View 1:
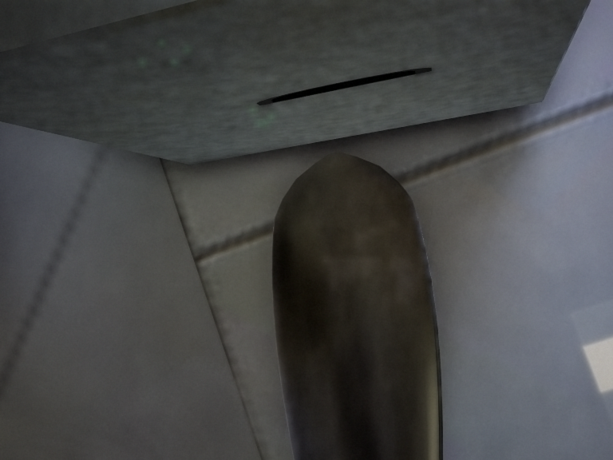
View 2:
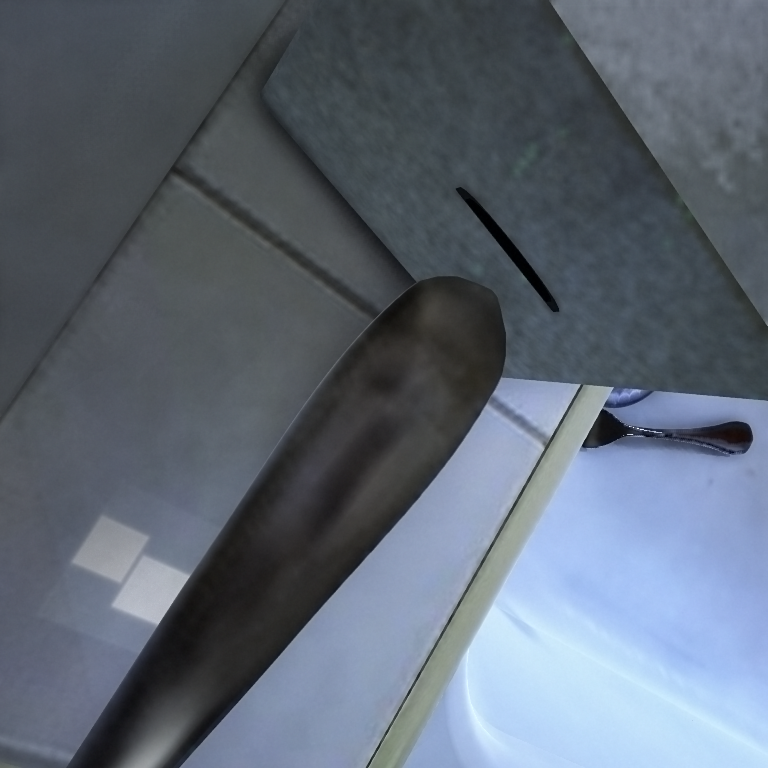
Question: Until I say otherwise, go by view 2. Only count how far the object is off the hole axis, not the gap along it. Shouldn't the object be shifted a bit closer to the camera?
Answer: No

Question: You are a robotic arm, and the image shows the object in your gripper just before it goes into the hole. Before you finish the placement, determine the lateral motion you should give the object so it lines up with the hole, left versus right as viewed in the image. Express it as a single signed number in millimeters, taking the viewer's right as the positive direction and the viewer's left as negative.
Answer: -1.9 mm

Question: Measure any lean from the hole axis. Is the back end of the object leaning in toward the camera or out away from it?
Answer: toward

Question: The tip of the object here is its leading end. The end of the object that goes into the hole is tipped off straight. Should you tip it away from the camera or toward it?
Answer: toward

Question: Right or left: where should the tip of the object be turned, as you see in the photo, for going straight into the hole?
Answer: right

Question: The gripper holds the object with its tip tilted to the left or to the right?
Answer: The tip is tilted to the left.

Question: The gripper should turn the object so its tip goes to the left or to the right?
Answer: So the tip goes to the right.
